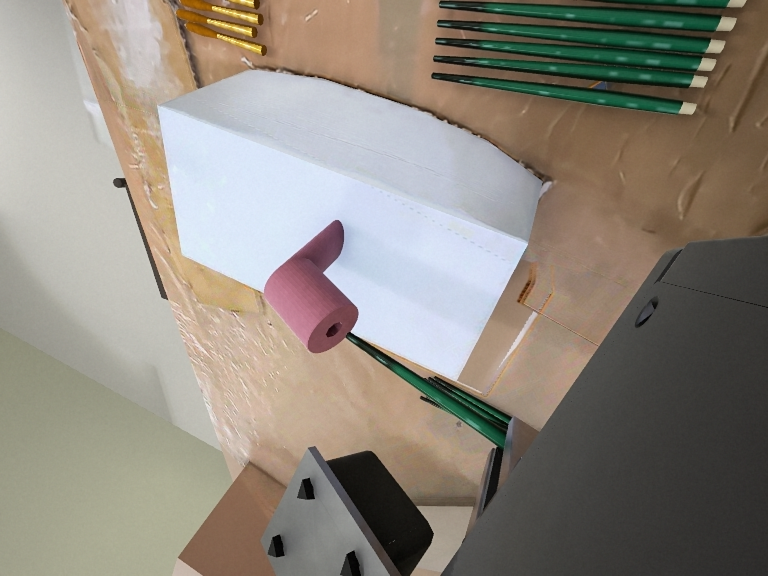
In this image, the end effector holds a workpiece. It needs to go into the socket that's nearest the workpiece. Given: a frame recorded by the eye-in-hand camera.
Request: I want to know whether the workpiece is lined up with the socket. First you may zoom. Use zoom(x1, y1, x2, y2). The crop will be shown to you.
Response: zoom(320, 300, 420, 400)
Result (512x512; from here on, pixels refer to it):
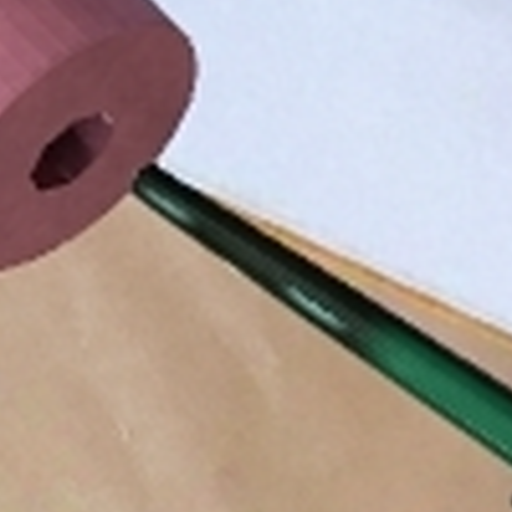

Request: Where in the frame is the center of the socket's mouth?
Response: [72, 152]

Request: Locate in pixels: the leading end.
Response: [133, 173]

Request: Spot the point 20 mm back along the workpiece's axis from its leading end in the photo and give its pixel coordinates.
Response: [319, 298]

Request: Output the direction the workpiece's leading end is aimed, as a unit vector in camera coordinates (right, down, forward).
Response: [-0.82, -0.49, 0.30]

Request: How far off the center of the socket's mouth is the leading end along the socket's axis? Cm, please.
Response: 0.44 cm

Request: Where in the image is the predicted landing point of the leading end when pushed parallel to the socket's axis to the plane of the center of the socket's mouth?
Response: [102, 140]

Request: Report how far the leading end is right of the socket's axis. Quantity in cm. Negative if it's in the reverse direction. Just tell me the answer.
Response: +0.27

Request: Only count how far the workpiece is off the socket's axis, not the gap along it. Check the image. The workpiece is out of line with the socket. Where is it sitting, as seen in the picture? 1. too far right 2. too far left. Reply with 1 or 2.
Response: 1

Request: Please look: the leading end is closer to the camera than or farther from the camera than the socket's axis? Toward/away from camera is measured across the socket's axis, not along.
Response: farther

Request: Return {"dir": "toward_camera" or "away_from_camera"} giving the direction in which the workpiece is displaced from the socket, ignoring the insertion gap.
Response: {"dir": "away_from_camera"}

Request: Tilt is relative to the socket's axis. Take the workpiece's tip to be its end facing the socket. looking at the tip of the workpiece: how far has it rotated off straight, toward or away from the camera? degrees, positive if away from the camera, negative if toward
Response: -6°

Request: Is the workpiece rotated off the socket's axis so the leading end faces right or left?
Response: left

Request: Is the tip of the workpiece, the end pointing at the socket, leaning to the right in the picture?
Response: No
